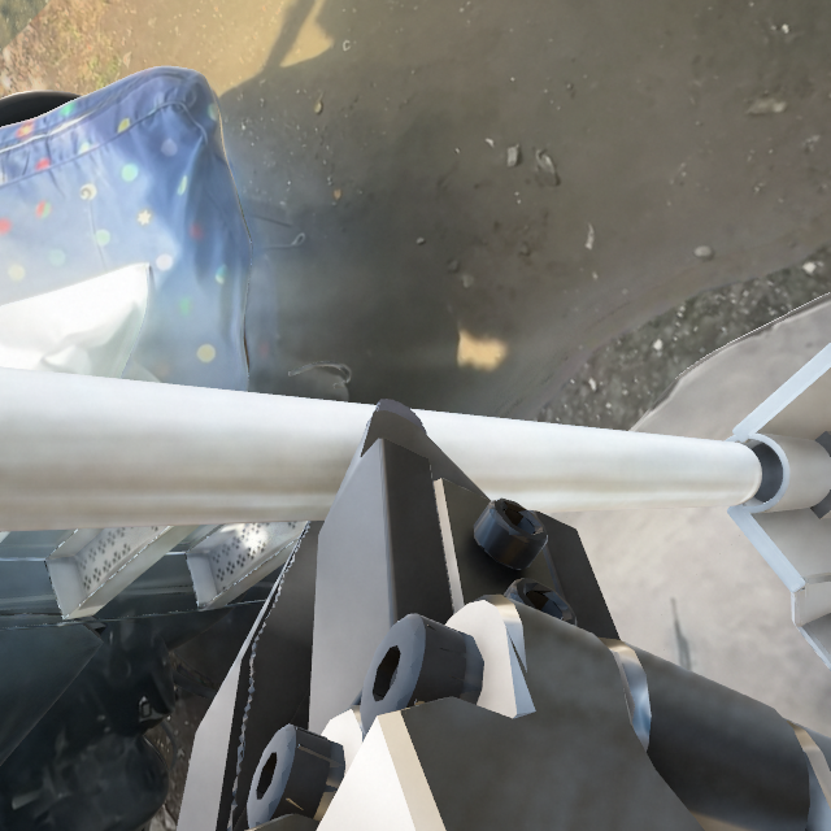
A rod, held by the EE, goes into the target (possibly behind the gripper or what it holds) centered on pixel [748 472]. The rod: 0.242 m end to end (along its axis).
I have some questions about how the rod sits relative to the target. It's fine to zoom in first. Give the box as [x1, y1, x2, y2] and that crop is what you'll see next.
[571, 370, 831, 630]
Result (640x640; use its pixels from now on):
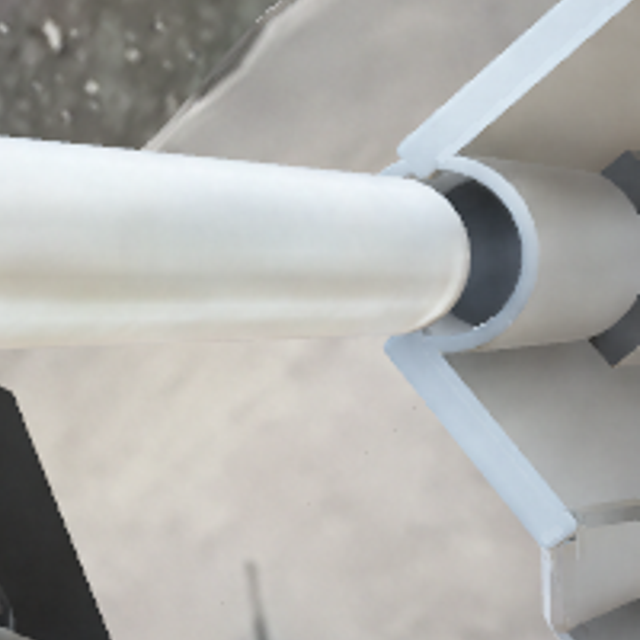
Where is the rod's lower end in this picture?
(391, 255)
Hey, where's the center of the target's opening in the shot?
(437, 252)
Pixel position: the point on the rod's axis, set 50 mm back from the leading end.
(124, 246)
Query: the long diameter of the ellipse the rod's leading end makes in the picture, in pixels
160 px
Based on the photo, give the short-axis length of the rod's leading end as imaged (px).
155 px
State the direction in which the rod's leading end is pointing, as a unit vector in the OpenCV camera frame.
[0.65, 0.06, 0.75]
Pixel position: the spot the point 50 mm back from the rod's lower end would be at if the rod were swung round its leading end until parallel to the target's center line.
(117, 258)
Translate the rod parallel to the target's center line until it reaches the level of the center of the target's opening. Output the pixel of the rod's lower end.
(414, 255)
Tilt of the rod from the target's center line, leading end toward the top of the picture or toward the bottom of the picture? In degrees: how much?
Down, 1°
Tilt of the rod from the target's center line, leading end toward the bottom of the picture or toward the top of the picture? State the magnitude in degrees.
Down, 1°
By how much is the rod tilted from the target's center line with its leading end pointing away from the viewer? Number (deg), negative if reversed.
+1
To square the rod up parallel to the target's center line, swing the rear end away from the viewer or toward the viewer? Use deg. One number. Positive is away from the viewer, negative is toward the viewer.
+1
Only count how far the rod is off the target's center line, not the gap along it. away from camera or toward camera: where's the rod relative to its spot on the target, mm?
away from camera, 2 mm
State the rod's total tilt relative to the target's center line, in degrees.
1°
